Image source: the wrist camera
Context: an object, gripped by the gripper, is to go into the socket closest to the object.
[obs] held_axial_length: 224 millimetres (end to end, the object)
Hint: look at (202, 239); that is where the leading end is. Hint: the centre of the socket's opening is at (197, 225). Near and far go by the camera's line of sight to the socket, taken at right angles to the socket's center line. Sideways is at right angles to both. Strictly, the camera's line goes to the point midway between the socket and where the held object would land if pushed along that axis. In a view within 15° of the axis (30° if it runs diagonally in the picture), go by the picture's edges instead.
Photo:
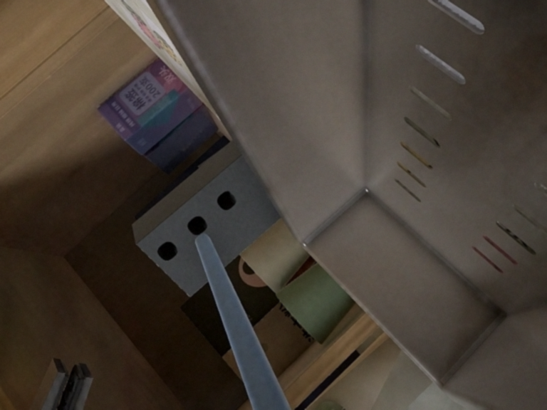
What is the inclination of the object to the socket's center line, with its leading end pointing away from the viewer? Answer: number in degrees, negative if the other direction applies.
-3
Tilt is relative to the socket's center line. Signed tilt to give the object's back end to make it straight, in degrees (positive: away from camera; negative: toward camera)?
-3°
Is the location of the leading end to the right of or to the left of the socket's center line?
Left
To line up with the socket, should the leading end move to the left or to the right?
Right
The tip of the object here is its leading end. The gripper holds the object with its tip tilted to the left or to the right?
The tip is tilted to the right.
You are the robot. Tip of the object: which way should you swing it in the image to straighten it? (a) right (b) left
b
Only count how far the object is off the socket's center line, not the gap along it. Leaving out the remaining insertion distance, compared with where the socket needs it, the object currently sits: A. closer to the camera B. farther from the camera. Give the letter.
A
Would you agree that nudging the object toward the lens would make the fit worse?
Yes
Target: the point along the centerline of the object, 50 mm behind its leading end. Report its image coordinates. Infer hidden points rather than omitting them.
(236, 323)
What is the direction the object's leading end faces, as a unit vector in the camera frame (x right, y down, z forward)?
[-0.31, -0.35, 0.89]
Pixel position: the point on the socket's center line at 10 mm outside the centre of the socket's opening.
(202, 234)
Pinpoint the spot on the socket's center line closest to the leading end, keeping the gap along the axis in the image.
(210, 247)
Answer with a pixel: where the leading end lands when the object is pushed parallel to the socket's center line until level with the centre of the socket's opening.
(190, 218)
